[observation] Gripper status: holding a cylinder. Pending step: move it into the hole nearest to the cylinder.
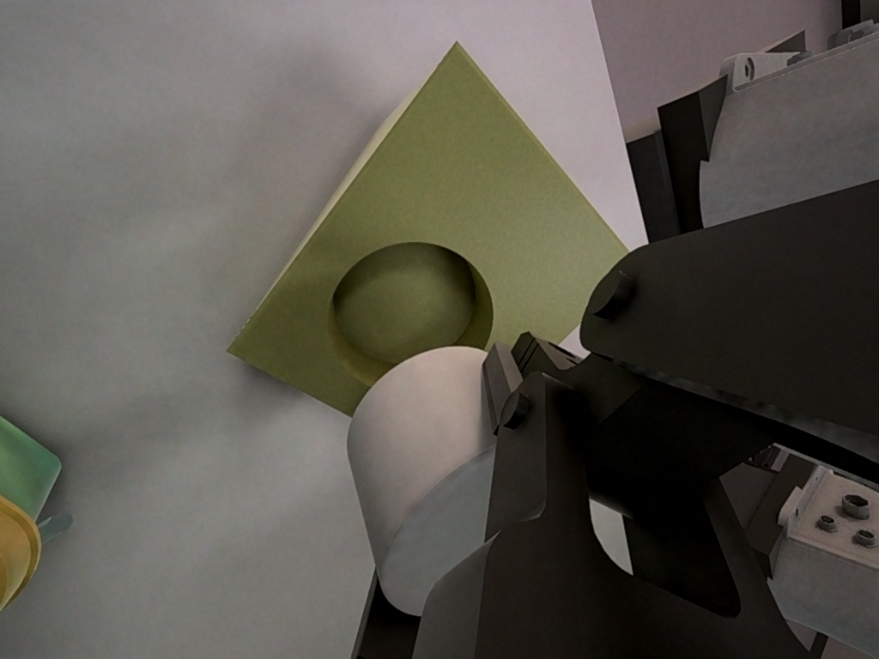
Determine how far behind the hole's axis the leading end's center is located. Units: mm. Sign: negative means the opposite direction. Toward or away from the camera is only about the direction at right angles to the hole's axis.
23
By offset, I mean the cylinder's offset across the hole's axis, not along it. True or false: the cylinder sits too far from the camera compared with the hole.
True
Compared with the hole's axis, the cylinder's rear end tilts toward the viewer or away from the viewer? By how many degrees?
away, 4 degrees
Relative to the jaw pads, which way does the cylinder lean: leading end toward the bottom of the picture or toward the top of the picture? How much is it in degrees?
down, 1 degree
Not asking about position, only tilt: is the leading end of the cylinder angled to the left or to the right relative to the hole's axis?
left
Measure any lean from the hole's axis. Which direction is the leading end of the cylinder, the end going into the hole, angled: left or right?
left
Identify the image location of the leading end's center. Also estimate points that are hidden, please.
(436, 424)
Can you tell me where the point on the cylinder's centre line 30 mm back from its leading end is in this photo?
(486, 506)
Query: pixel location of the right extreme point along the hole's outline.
(492, 303)
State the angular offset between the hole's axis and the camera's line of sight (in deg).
25 degrees
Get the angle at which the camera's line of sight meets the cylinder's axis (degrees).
46 degrees
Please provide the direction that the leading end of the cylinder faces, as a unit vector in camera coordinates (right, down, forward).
[-0.39, -0.42, 0.82]
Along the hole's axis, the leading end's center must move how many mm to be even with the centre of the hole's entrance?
23 mm
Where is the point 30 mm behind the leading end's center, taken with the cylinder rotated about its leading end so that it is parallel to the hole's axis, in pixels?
(460, 510)
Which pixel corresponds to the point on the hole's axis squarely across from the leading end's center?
(424, 360)
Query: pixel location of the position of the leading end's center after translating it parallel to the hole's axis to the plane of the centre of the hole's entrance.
(425, 382)
